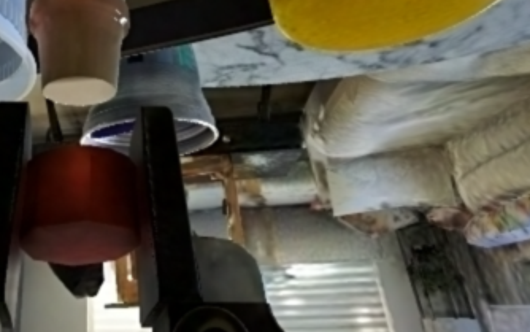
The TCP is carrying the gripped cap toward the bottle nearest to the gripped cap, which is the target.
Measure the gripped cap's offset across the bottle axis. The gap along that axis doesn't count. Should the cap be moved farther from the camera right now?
Yes
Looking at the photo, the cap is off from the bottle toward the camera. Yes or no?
Yes
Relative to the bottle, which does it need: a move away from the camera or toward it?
away
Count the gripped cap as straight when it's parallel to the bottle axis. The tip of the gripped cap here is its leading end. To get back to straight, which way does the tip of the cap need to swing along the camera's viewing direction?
Toward the camera
